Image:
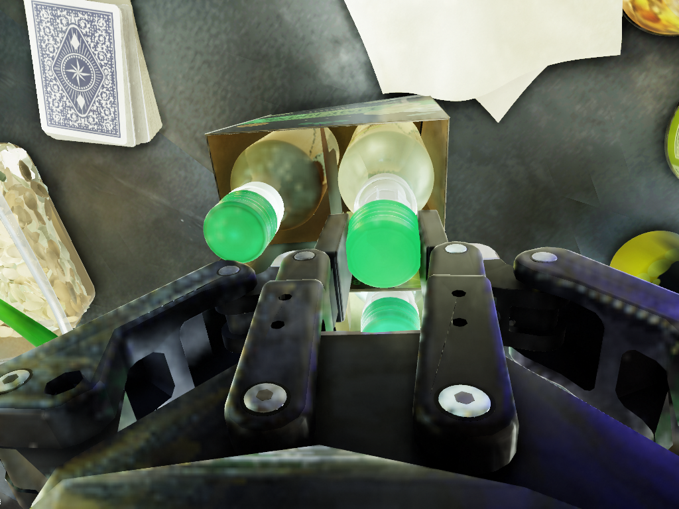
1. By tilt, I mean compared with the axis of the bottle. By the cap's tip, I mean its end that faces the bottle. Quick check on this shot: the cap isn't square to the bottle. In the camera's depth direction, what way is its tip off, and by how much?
Toward the camera, 8°

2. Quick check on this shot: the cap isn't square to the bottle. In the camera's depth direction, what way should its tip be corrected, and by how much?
Away from the camera, 8°
